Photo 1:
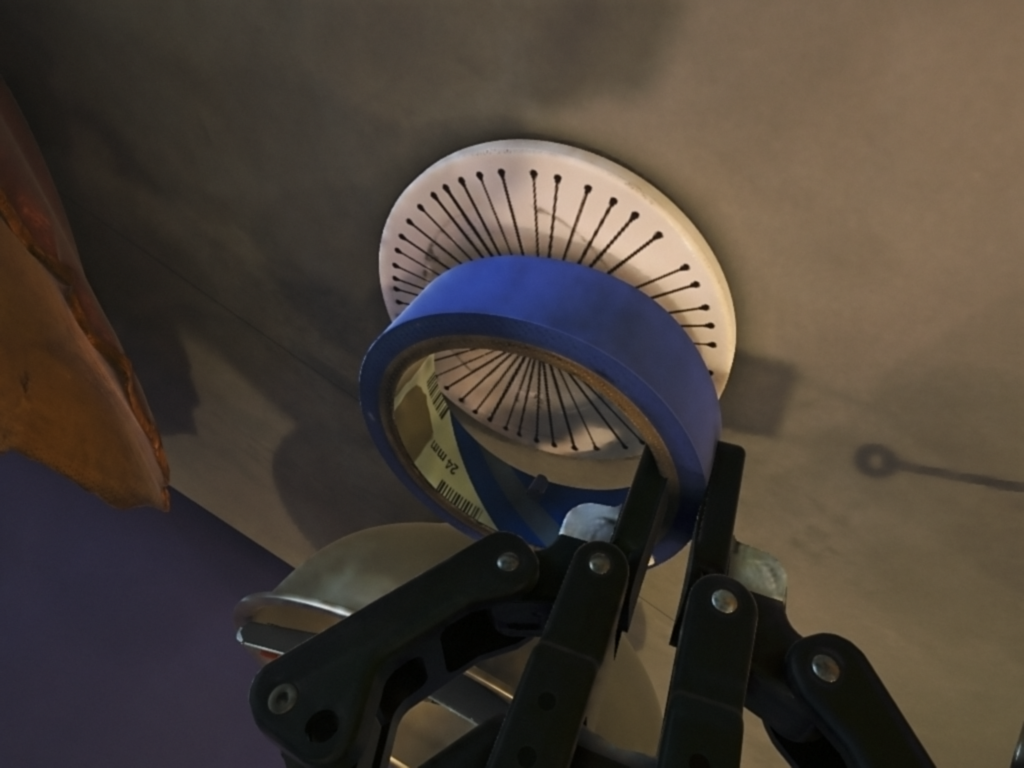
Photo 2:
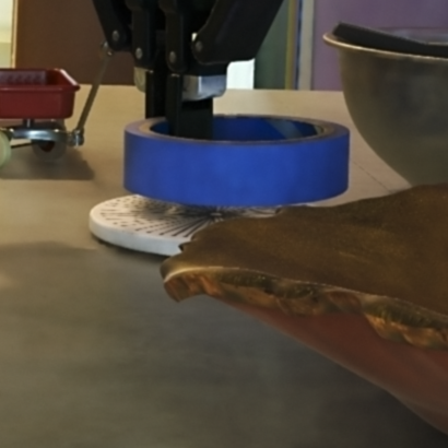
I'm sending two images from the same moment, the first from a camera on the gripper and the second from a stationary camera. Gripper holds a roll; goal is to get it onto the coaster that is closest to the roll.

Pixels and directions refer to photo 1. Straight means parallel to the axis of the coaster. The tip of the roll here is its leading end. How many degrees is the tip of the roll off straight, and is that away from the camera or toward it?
1.7°, away from the camera

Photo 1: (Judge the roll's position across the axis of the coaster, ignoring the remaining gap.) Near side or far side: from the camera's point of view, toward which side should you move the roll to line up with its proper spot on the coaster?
Near side

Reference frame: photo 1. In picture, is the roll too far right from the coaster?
Yes

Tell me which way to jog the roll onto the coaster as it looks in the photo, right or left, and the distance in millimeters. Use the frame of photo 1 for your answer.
Left, 12.7 millimeters

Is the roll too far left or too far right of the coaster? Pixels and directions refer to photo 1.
right
